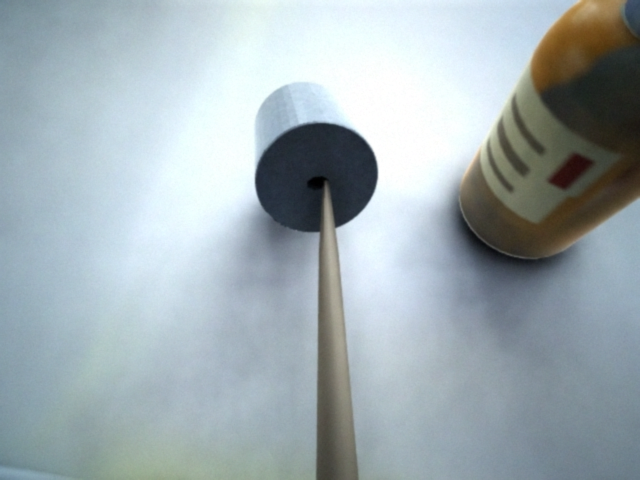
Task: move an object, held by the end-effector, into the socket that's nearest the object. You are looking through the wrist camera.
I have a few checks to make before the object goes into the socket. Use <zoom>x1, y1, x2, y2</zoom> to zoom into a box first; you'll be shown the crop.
<zoom>270, 150, 370, 250</zoom>
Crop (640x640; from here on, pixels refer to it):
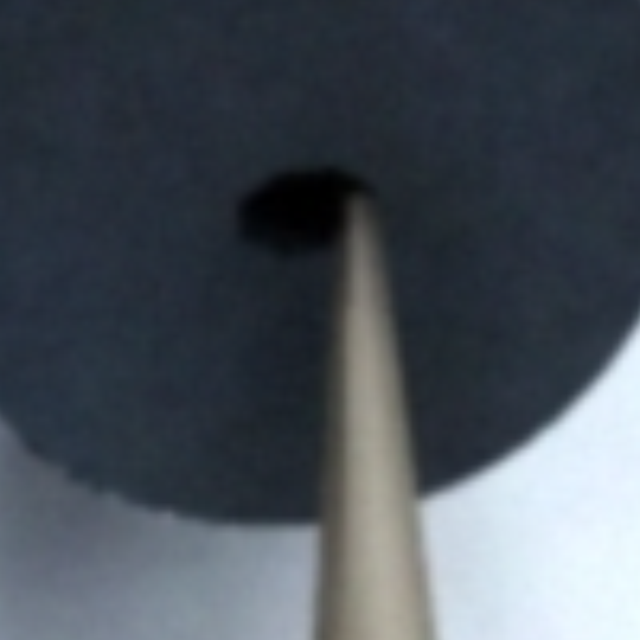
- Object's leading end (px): [358, 214]
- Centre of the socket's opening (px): [307, 212]
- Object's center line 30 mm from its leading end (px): [373, 590]
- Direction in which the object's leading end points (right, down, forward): [-0.01, -0.68, 0.73]
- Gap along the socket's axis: 2.1 mm
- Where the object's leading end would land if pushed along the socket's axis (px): [352, 196]
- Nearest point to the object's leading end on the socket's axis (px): [313, 230]
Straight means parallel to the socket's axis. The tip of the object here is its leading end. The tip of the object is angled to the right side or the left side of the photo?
It is angled to the right side.
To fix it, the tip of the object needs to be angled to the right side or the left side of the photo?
It needs to be angled to the left side.
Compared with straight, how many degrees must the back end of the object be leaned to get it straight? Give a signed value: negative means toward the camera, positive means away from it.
-3°
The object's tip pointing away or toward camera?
toward
